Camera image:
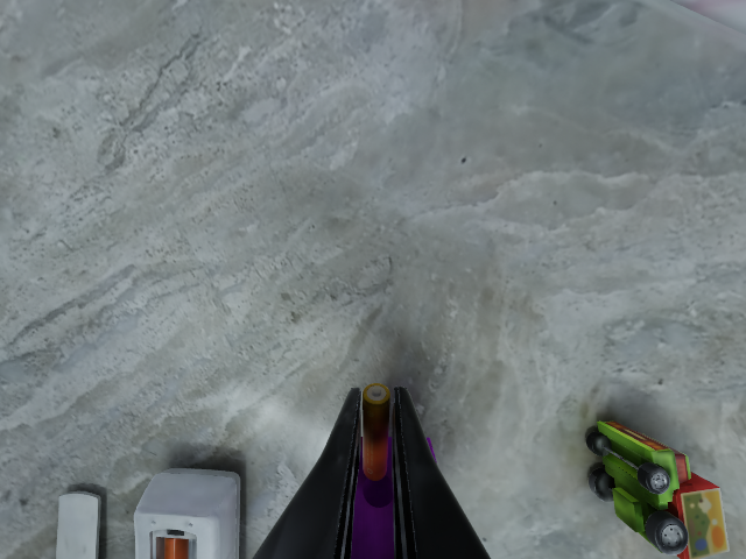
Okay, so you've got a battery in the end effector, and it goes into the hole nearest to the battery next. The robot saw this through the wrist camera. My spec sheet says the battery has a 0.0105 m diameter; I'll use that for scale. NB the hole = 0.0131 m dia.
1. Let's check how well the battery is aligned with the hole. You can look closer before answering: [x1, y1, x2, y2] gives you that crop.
[300, 340, 480, 520]
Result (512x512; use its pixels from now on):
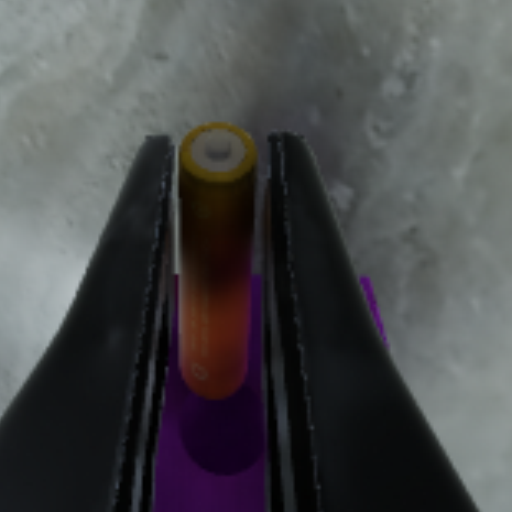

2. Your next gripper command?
Tilt the battery's rear end 7° away from the camera, pivoting on its leading end. Move the battery 0.18 cm right and 0.66 cm towards the camera. Then guide it straight in.
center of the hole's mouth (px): [223, 423]
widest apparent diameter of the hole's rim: 98 px
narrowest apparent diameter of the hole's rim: 89 px
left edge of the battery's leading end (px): [179, 362]
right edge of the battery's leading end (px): [247, 367]
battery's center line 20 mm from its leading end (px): [215, 272]
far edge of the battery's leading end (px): [215, 329]
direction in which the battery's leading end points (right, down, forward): [-0.01, 0.94, 0.35]
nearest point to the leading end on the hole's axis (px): [224, 411]
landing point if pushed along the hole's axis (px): [213, 376]
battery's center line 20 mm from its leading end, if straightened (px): [216, 258]
